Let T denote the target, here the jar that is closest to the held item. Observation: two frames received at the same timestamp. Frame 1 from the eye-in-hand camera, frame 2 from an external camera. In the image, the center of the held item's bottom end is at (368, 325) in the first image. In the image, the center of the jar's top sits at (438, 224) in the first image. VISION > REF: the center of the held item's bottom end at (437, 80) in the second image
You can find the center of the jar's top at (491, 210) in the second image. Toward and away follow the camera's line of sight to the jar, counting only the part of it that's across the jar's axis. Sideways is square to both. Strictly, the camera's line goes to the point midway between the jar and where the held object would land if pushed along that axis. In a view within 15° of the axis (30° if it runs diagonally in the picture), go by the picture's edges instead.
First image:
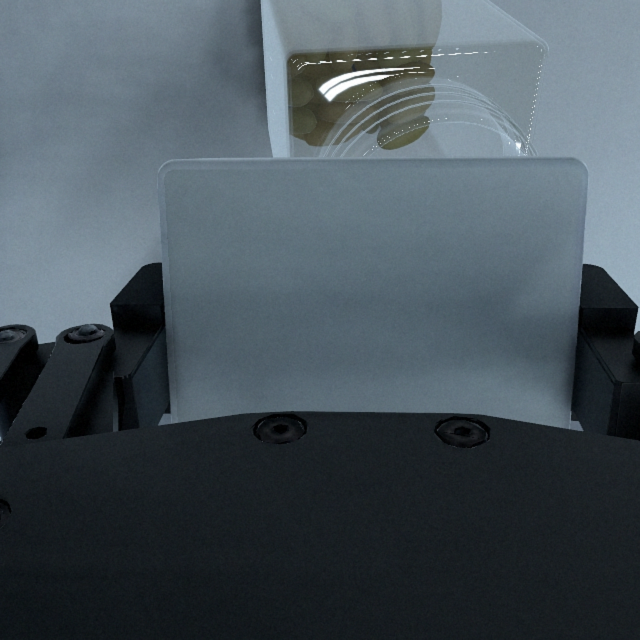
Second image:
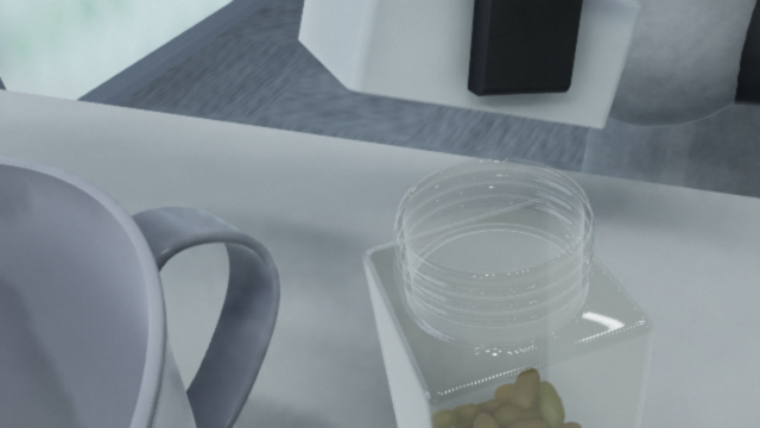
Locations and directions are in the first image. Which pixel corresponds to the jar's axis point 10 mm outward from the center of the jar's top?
(451, 249)
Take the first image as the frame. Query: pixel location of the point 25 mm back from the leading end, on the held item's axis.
(366, 366)
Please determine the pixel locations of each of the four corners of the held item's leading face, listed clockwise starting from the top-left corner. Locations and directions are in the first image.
(199, 158), (546, 155), (525, 480), (213, 472)
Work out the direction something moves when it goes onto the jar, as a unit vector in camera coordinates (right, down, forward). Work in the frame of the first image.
[-0.12, -0.59, 0.80]
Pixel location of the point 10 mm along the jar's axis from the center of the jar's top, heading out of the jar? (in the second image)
(489, 175)
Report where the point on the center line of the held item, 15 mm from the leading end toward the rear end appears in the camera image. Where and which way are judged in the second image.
(452, 15)
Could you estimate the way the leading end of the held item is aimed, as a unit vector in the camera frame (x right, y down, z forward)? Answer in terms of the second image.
[-0.20, 0.92, 0.34]
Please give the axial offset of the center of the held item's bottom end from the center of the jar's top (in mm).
26.5 mm
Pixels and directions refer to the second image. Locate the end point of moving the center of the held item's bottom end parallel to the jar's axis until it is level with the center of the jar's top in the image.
(446, 174)
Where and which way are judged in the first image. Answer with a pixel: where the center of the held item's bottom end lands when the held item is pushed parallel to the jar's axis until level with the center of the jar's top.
(345, 247)
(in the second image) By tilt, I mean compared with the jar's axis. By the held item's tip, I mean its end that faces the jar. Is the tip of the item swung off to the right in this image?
No.
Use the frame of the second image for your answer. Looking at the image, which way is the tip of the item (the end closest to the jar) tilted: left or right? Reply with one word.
left
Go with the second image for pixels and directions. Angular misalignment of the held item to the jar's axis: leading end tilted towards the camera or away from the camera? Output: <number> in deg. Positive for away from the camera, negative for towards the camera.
-18.6
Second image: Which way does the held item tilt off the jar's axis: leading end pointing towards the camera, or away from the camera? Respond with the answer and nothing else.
towards
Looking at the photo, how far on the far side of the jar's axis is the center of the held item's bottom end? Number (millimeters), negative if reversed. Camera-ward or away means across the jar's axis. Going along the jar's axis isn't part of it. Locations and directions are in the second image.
16.6
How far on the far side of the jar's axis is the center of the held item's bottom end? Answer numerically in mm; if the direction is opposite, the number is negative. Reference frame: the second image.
16.6
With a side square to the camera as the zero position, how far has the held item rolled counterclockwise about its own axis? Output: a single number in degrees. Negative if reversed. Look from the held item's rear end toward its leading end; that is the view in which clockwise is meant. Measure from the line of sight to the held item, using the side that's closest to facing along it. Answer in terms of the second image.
22.6
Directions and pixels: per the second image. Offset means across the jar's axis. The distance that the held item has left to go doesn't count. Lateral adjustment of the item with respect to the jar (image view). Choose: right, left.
Right
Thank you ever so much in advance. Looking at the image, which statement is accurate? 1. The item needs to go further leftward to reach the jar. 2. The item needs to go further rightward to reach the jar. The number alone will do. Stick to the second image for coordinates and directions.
2
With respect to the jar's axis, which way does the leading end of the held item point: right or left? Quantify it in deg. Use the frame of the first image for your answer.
right, 1.2 degrees
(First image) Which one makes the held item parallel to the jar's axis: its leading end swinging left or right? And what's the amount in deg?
left, 1.2 degrees
